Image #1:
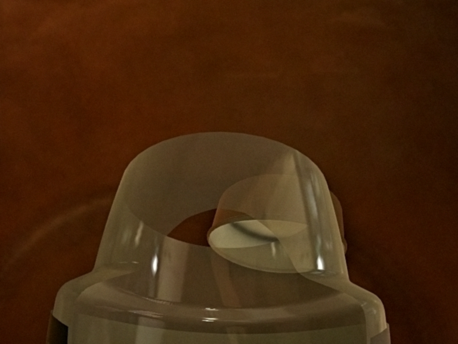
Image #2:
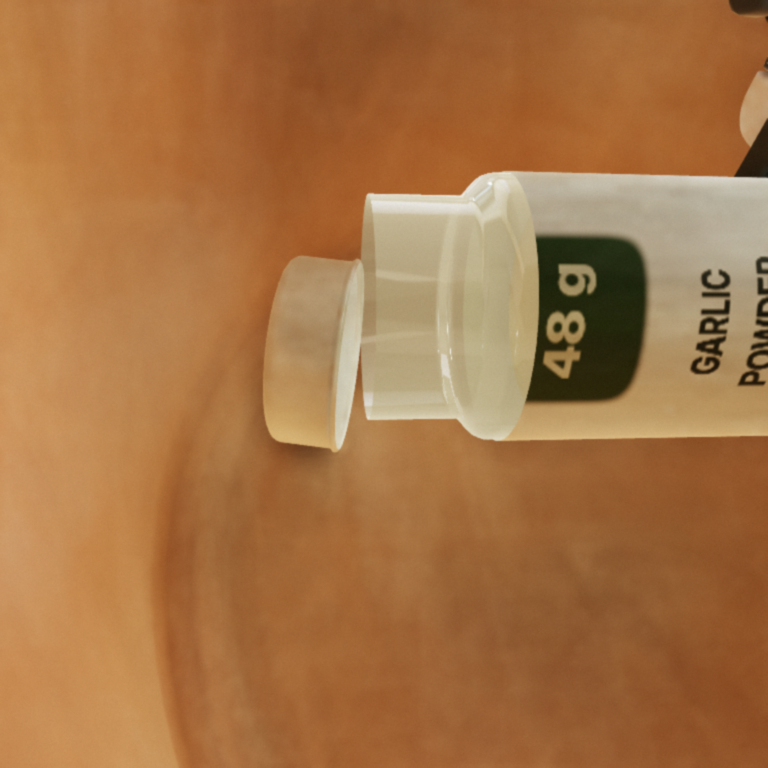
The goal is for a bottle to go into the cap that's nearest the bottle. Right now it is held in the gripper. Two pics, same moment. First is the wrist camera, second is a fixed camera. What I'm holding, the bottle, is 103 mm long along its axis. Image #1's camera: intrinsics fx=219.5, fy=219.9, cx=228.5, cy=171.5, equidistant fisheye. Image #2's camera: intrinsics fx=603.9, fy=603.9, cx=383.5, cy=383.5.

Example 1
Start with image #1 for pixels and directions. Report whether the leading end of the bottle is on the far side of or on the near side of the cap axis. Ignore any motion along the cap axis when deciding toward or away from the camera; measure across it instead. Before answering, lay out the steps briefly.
Image #1: leading end at (223, 212), cap at (275, 252)
Image #2: leading end at (366, 309), cap at (349, 356)
Let g be the gap along the axis, d the offset away from image #1's camera, and s the offset to the right in image #1
s ≈ -12.5 mm
In image #1 it looks -5.8 mm out along the axis: 0.93 g + 0.36 d + 0.04 s = -5.8
In image #2 it looks -7.9 mm across the axis (down is positive): 0.65 d - 0.76 s = -7.9
Solving: g = 4.7 mm, d = -26.8 mm
So: Near side

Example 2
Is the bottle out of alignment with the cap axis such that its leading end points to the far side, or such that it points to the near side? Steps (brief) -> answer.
Leading end at (223, 212)
10 mm back along its center line: (221, 268)
If it were straight, that would be at (209, 266)
The difference has a component of 0.5 px to the far side
At about 1.9 px/mm, that's 0.5 / 1.9 = 0.3 mm
Its rear end leans asin(0.3 / 10) = 2° that way, so its leading end points to the near side
So: Near side

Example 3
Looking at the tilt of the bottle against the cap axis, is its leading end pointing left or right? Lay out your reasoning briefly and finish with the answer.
Leading end at (223, 212)
10 mm back along its center line: (221, 268)
If it were straight, that would be at (209, 266)
The difference has a component of 12.1 px right
At about 6.48 px/mm, that's 12.1 / 6.48 = 1.9 mm
Its rear end leans asin(1.9 / 10) = 11° that way, so its leading end points left
So: Left

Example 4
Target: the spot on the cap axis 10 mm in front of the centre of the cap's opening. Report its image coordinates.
(271, 286)

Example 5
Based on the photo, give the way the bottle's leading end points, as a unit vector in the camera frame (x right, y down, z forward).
[0.02, -0.77, 0.64]

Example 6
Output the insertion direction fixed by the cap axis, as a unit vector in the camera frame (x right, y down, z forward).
[0.21, -0.74, 0.64]

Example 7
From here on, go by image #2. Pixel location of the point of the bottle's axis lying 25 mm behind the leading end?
(516, 309)

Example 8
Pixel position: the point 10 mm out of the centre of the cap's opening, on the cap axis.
(396, 362)

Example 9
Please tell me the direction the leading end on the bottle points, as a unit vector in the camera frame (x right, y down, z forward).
[-1.00, 0.01, -0.10]

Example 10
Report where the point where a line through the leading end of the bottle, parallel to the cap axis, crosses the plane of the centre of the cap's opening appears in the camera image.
(337, 305)

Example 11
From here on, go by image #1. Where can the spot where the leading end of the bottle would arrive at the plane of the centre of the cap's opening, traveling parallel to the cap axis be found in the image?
(229, 190)

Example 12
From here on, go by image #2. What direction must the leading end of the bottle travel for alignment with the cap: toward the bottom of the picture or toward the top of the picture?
Down

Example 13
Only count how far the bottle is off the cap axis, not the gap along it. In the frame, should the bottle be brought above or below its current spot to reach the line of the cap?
Below
